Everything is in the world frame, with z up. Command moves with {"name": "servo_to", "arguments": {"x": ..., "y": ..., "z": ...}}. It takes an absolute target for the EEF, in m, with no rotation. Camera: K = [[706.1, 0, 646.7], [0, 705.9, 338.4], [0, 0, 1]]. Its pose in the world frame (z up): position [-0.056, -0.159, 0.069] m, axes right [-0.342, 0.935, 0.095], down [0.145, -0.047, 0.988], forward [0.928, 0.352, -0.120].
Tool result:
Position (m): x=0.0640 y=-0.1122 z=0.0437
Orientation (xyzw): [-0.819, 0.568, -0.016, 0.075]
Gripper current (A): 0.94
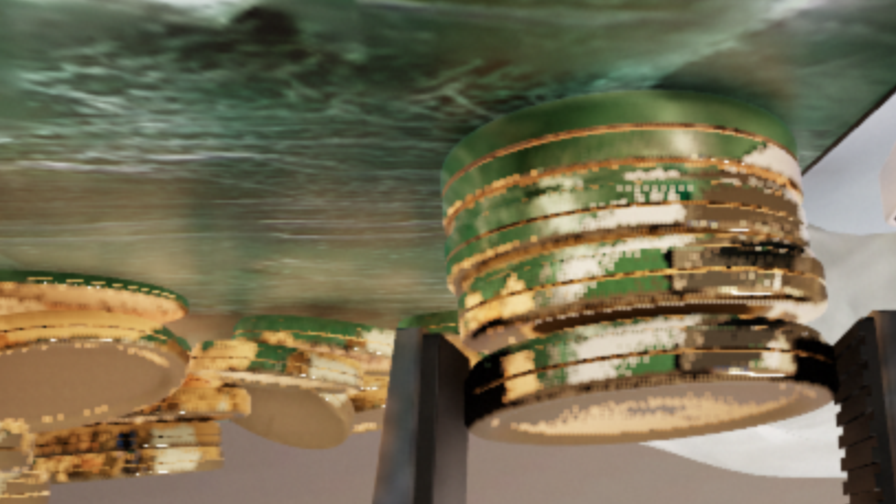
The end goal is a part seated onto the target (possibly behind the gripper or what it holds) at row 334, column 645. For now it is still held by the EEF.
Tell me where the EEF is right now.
x=0.0640 y=-0.1122 z=0.0437
